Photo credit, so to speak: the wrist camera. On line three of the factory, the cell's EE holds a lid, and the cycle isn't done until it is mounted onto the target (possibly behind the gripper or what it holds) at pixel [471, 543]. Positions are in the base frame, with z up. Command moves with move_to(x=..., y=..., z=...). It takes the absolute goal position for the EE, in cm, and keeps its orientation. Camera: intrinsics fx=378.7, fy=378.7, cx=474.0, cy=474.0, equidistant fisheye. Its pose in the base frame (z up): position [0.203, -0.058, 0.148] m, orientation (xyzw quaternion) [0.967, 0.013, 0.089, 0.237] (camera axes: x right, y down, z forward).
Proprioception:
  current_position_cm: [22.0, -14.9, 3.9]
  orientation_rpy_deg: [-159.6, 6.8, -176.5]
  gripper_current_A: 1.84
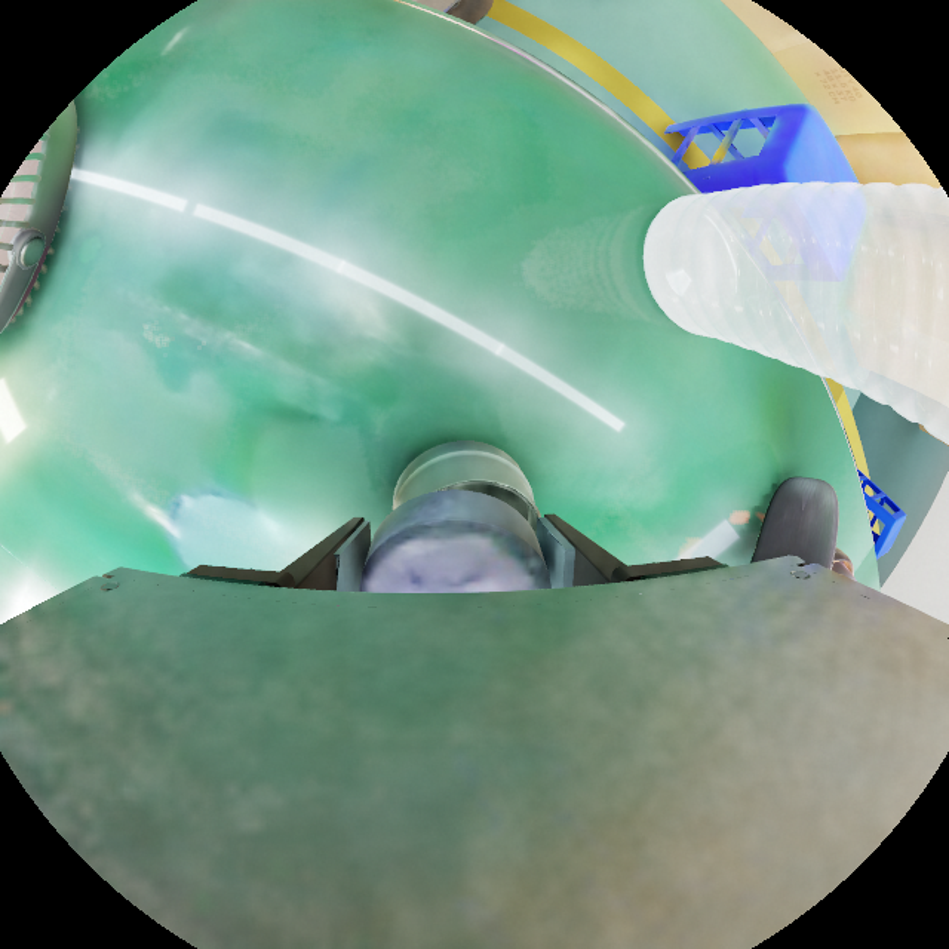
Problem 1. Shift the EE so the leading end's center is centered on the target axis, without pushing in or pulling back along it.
move_to(x=22.8, y=-14.9, z=3.9)
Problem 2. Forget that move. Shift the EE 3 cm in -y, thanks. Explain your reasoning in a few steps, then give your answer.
Now at [22.0, -14.9, 3.9]
Move by [0.0, -3.0, 0.0]
x: 22.0 + 0.0 = 22.0
y: -14.9 - 3.0 = -17.9
z: 3.9 + 0.0 = 3.9
Answer: move_to(x=22.0, y=-17.9, z=3.9)
